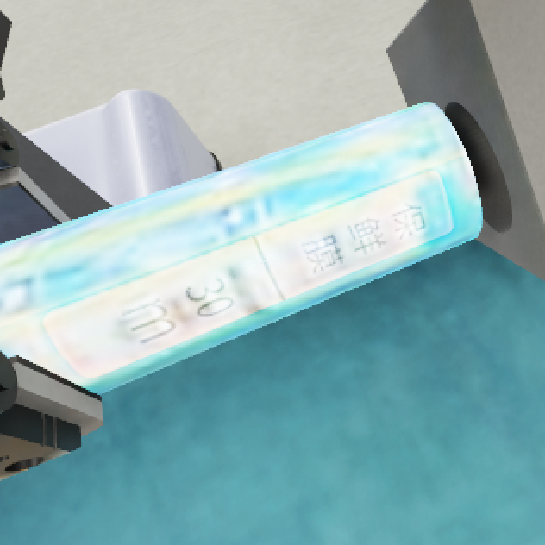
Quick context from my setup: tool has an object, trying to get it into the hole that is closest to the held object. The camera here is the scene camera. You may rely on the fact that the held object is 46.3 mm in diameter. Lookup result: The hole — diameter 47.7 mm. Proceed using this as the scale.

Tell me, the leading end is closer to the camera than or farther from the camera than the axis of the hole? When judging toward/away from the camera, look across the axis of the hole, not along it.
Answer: closer
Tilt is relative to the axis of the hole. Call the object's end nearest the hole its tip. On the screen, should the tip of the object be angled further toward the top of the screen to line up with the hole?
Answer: Yes
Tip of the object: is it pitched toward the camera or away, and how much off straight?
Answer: Away, 3°
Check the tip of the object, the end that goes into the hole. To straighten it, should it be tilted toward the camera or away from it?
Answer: Toward the camera
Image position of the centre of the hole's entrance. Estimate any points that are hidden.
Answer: [475, 169]
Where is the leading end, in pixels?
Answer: [449, 171]
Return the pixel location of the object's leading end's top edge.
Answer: [423, 103]
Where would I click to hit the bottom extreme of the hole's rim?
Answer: [502, 233]
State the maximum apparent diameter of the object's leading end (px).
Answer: 144 px
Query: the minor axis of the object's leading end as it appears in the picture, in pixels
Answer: 43 px
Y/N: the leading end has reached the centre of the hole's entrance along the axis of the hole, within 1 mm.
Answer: no
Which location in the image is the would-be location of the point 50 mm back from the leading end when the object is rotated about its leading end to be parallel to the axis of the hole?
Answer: [303, 234]
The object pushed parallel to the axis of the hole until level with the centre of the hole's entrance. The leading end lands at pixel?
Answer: [476, 159]
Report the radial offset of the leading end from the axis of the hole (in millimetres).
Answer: 5.8 mm
